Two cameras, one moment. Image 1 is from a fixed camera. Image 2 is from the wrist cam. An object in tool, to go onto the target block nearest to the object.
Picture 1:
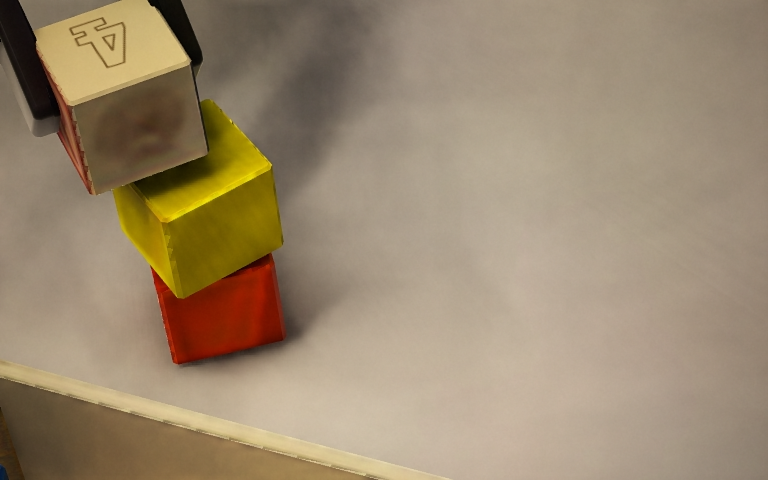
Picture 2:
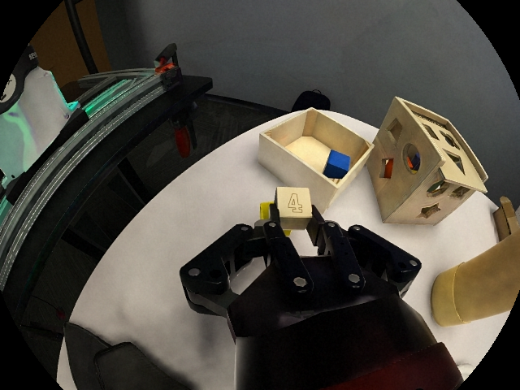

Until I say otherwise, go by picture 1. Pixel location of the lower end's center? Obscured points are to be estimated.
x=130, y=139
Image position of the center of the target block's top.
x=186, y=157
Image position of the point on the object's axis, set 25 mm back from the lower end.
x=111, y=58
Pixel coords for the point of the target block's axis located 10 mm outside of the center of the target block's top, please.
x=180, y=126
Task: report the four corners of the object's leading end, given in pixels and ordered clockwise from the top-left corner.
x=51, y=124, x=166, y=82, x=211, y=155, x=92, y=200
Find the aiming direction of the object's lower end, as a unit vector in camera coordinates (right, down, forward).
[0.09, 0.71, 0.70]
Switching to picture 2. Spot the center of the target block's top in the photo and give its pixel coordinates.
x=276, y=213
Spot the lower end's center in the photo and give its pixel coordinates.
x=289, y=216
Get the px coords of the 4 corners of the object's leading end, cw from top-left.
x=273, y=202, x=302, y=203, x=305, y=230, x=274, y=230
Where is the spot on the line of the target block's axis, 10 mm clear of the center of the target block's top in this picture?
x=278, y=208
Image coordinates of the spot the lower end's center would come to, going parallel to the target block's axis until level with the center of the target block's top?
x=288, y=219
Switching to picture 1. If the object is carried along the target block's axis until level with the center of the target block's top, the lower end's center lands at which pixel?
x=134, y=156
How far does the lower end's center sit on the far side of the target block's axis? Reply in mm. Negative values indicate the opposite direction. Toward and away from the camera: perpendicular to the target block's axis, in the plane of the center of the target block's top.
3.6
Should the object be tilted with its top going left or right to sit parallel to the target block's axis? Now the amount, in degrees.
0°
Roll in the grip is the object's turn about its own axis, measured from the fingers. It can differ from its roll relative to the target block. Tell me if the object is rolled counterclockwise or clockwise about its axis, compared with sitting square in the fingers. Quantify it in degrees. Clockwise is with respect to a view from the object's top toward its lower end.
0°
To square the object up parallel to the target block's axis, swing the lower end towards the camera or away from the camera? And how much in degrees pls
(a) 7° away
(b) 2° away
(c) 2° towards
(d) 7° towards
b
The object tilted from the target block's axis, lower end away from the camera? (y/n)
No
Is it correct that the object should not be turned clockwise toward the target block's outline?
Yes
